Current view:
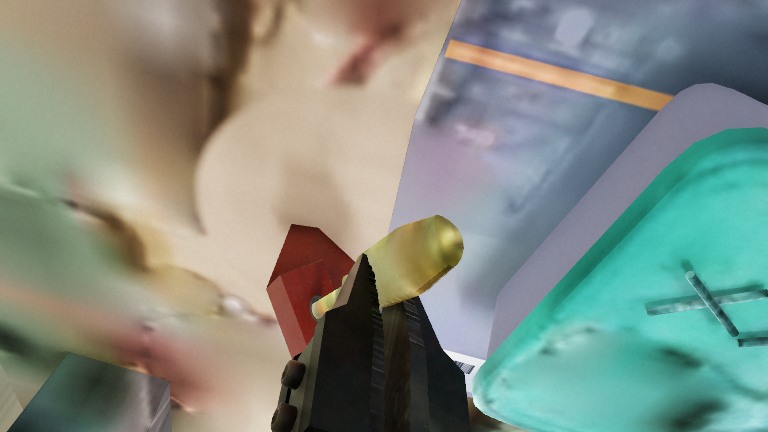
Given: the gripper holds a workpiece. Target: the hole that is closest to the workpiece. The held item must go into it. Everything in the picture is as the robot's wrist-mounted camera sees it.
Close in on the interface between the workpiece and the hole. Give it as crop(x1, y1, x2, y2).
crop(270, 260, 370, 360)
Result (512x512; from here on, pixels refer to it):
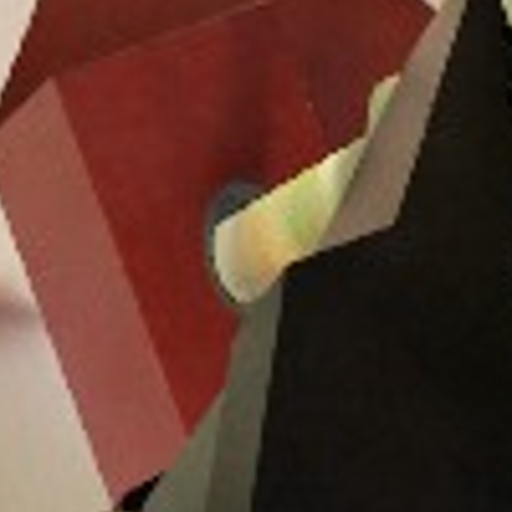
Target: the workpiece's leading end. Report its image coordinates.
[235, 261]
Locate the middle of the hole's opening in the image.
[256, 253]
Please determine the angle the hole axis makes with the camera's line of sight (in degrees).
14
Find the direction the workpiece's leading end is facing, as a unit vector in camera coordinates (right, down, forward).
[-0.34, 0.27, 0.90]
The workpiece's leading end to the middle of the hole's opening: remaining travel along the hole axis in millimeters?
Unclear when looking along the axis: roughly 0 to 4 mm. A look from the side would settle it.
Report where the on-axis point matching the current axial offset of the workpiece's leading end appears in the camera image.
[261, 251]
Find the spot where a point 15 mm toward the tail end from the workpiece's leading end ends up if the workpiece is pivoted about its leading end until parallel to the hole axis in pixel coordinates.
[279, 243]
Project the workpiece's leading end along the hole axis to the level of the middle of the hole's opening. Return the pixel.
[231, 263]
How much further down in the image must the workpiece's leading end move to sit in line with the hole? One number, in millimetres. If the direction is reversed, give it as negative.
-0.9
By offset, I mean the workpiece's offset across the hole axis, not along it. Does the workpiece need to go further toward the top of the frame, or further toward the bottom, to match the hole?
Further toward the top
